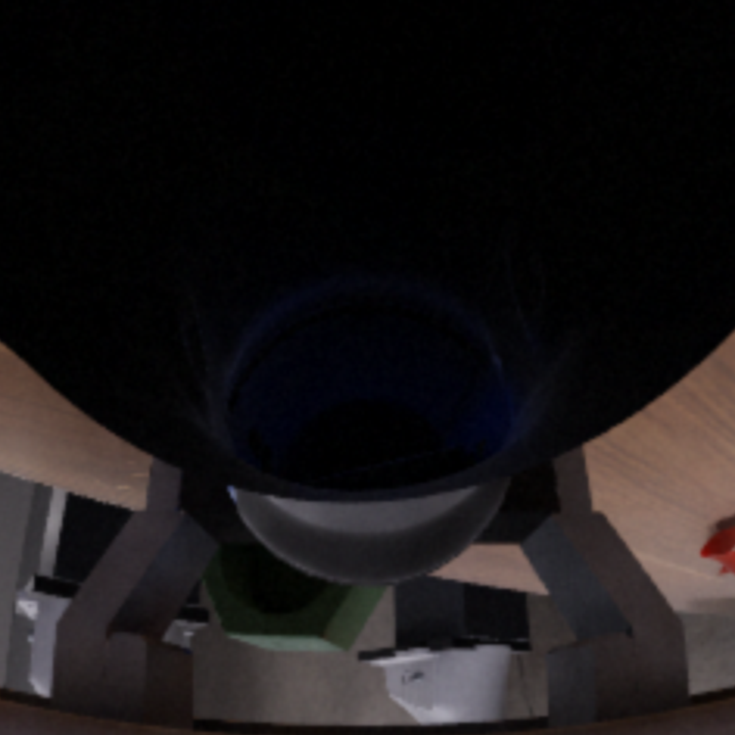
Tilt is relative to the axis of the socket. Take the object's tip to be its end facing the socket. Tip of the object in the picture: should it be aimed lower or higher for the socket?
lower
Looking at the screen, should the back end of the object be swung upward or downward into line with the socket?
upward
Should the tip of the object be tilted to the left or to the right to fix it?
The tip should be tilted to the right.
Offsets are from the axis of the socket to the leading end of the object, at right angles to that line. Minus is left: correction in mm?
-37.7 mm
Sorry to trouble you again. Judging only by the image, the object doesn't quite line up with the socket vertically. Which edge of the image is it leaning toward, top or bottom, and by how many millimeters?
Bottom, 3.7 mm
